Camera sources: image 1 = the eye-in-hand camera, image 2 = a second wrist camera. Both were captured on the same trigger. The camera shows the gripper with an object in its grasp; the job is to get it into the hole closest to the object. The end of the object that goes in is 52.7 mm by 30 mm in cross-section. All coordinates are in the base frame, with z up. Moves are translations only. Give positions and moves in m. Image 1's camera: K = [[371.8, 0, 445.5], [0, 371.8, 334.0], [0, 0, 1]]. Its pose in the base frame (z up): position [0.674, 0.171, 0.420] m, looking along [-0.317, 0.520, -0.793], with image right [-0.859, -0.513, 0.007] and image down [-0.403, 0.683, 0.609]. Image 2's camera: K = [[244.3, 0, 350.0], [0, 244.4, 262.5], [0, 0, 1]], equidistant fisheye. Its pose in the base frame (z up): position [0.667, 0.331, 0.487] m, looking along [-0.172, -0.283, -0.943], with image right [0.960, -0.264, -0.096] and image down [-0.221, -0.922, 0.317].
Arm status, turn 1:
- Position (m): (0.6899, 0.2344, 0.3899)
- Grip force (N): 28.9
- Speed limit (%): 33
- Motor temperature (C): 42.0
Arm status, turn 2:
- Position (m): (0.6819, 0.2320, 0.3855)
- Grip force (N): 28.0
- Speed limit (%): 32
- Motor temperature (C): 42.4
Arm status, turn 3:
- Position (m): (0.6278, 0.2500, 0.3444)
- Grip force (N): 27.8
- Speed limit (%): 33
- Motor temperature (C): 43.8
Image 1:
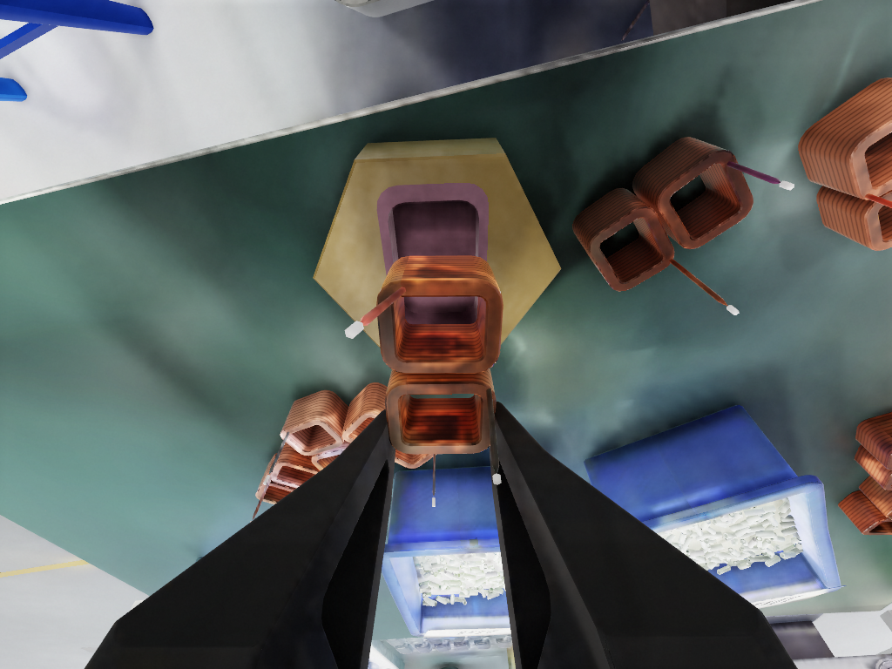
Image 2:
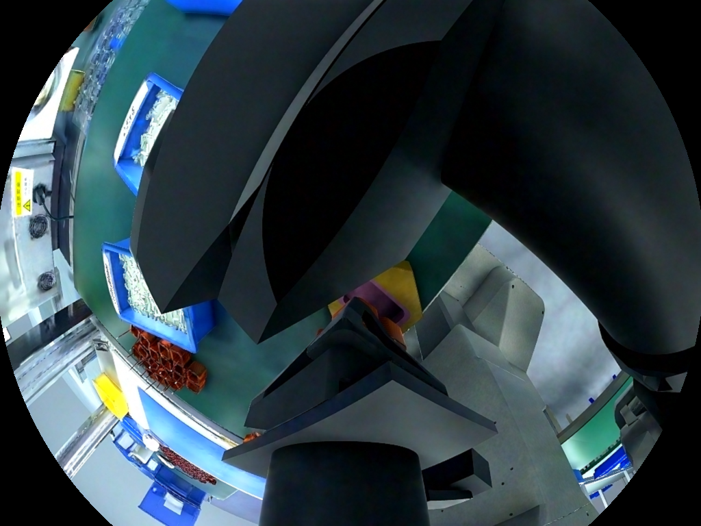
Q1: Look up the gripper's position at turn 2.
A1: (0.6819, 0.2320, 0.3855)

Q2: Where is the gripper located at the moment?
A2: (0.6278, 0.2500, 0.3444)

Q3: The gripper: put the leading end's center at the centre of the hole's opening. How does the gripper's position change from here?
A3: (0.0042, -0.0034, -0.0327)

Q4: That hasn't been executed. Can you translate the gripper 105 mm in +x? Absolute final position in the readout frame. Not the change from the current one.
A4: (0.7328, 0.2500, 0.3444)
